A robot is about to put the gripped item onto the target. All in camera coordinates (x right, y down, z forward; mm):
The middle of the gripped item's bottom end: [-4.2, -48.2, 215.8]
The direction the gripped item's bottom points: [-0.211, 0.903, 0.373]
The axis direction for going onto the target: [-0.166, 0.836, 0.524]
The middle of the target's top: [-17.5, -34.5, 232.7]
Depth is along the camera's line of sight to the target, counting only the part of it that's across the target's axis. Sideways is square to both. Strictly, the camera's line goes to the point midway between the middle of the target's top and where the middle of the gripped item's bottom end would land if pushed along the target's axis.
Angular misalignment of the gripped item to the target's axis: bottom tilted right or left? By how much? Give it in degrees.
3 degrees left

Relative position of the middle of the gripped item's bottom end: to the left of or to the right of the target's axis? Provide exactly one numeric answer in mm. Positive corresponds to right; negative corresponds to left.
9.8

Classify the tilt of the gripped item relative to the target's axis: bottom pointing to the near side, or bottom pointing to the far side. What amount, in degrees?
9 degrees to the near side

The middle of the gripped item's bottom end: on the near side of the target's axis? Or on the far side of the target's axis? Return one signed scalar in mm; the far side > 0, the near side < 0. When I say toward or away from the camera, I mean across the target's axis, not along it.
-6.9
